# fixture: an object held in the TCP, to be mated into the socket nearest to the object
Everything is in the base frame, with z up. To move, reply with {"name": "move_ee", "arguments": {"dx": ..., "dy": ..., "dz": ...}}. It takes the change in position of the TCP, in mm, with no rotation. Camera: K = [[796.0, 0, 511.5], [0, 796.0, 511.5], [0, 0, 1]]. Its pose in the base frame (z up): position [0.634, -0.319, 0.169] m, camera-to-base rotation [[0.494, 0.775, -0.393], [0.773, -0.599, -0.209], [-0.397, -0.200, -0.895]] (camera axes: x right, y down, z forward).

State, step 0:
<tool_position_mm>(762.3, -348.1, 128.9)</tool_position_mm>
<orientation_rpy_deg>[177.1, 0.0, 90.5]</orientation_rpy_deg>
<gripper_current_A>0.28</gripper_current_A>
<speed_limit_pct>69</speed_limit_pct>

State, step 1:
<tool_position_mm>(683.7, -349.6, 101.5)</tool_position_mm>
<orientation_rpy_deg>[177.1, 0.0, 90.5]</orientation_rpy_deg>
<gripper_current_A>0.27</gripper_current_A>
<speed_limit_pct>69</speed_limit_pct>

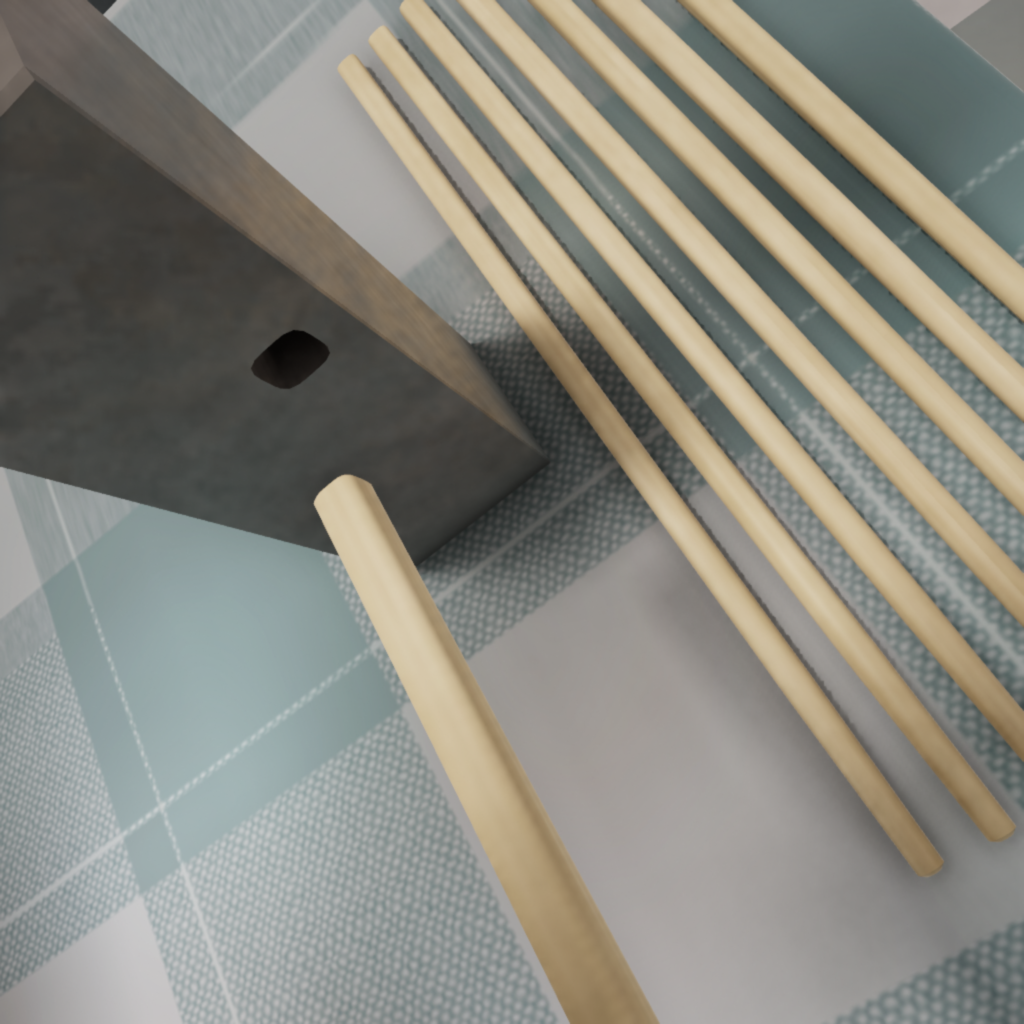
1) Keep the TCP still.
{"name": "move_ee", "arguments": {"dx": 0.0, "dy": 0.0, "dz": 0.0}}
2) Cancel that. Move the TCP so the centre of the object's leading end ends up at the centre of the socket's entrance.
{"name": "move_ee", "arguments": {"dx": -17.6, "dy": 2.5, "dz": 0.7}}
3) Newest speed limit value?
69%
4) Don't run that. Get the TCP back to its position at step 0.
{"name": "move_ee", "arguments": {"dx": 78.6, "dy": 1.5, "dz": 27.4}}
